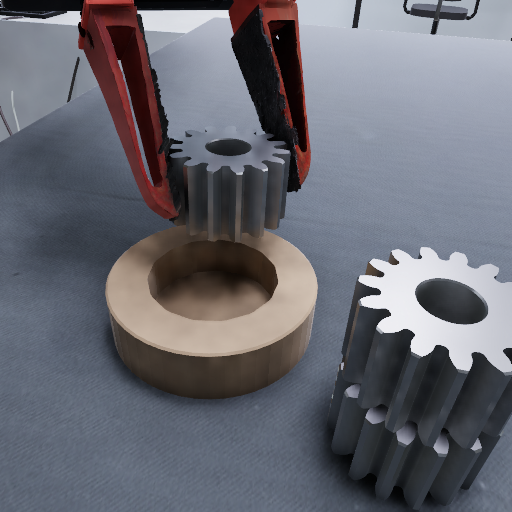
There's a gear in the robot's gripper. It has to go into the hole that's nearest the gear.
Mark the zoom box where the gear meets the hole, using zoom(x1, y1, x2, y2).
zoom(80, 120, 330, 370)
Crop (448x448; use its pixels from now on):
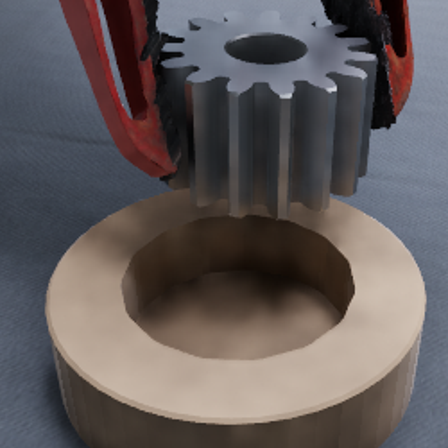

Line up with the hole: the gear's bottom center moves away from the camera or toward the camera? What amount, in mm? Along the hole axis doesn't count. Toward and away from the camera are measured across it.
Toward, 22.6 mm

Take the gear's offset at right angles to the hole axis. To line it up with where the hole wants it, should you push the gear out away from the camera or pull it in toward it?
Pull in

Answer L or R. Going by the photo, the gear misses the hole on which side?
R

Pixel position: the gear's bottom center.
[264, 164]

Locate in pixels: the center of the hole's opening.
[239, 279]

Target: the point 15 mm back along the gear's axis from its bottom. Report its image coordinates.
[265, 97]

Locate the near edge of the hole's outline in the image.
[238, 361]

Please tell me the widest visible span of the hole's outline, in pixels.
231 px

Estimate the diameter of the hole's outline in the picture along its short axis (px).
145 px

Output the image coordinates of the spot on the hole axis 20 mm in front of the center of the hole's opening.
[237, 191]

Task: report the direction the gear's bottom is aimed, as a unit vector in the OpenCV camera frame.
[-0.05, 0.82, 0.57]

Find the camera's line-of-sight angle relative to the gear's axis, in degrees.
60 deg

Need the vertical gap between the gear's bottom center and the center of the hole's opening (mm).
12.3 mm

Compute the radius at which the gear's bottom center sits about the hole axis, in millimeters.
23.1 mm
